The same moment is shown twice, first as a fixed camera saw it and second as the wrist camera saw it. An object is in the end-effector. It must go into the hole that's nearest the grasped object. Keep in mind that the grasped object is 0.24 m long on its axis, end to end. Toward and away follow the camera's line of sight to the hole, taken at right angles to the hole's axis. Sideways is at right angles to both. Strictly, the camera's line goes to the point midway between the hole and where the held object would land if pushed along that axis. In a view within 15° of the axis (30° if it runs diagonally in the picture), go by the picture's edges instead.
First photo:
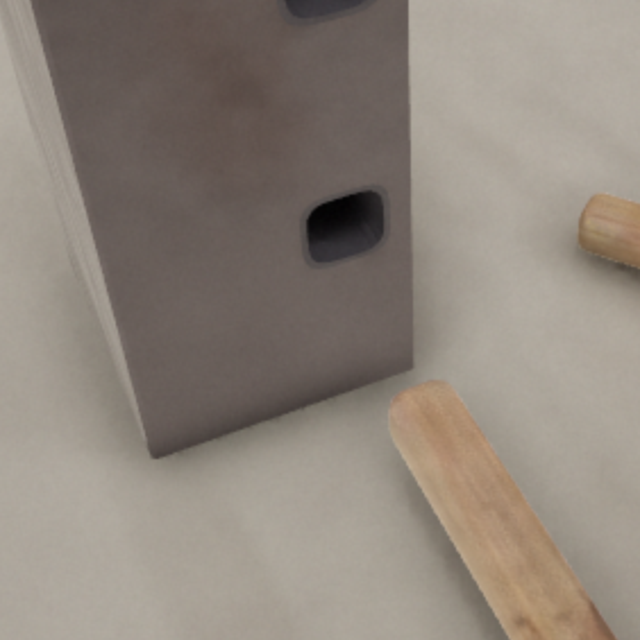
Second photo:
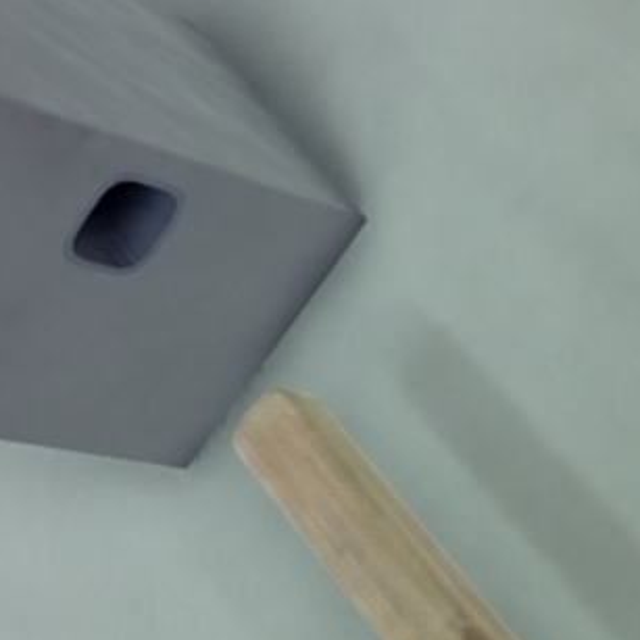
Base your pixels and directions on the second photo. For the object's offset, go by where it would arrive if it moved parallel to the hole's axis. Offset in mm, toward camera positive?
-4.8 mm

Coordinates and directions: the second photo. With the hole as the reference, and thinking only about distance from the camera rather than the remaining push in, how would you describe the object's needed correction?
Closer to the camera

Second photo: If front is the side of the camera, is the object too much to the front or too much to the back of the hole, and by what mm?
Too much to the back, 4.8 mm.
